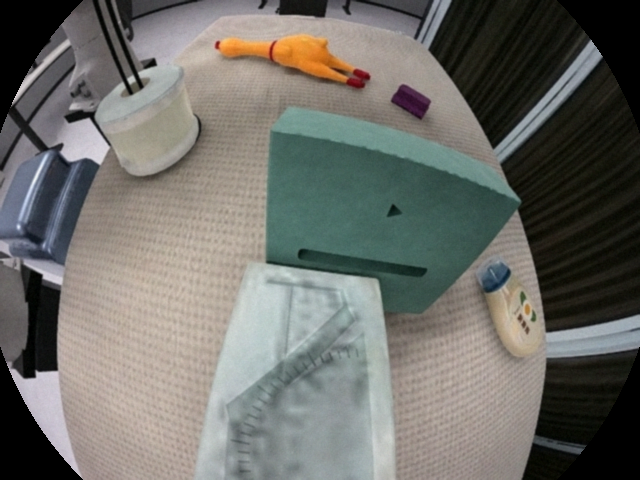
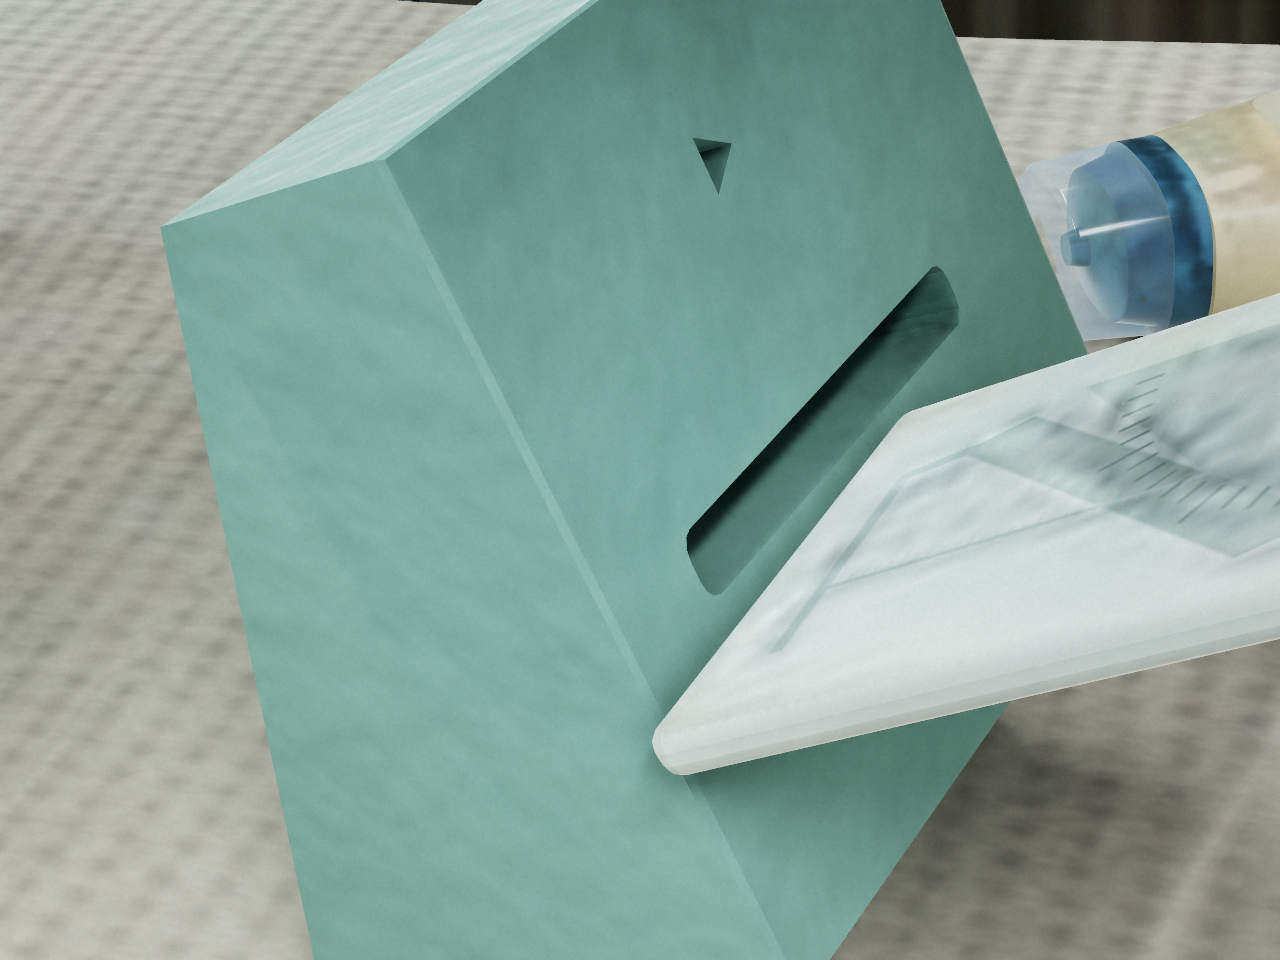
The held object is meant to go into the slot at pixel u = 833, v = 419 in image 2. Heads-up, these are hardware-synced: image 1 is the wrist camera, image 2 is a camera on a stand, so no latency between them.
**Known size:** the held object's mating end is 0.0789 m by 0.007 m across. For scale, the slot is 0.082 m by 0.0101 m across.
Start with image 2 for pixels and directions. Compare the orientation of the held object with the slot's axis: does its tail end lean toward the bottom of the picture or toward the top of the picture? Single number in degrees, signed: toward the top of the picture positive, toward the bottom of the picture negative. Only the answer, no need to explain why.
5
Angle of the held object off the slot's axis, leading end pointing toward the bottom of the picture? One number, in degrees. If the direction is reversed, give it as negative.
5
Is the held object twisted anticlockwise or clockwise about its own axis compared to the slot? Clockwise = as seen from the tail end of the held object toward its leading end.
Anticlockwise
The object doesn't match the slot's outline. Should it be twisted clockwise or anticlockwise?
clockwise
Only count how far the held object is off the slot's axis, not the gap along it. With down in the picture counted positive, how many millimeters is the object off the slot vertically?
21.3 mm
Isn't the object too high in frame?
No
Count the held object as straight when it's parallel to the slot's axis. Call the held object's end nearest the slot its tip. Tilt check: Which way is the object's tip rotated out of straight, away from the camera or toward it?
The tip is rotated 3° away from the camera.
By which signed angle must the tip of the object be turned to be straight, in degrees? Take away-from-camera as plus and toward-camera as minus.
-3°
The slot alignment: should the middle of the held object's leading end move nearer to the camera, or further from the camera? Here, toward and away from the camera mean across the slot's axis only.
Further
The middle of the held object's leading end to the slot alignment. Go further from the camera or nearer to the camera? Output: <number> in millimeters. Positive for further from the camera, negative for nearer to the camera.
22.9
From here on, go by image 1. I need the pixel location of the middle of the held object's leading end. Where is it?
(314, 272)
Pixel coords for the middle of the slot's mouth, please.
(366, 264)
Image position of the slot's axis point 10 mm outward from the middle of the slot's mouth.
(368, 278)
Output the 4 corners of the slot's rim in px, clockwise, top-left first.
(298, 247), (429, 268), (421, 277), (297, 259)
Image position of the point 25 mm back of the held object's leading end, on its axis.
(310, 307)
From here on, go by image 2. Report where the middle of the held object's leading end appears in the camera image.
(790, 584)
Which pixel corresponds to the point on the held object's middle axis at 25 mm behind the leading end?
(937, 544)
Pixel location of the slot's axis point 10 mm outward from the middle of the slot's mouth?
(892, 408)
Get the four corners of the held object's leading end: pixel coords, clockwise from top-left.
(898, 412), (920, 449), (666, 783), (639, 742)
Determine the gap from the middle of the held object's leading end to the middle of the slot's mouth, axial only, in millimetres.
4.4
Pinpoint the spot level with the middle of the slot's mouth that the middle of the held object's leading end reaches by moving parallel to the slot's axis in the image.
(764, 588)
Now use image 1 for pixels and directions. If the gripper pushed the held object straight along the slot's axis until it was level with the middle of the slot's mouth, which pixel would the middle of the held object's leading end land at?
(314, 266)
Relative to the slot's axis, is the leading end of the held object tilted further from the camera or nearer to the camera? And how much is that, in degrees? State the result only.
6° further
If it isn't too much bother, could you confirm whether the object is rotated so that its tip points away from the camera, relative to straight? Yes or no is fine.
Yes
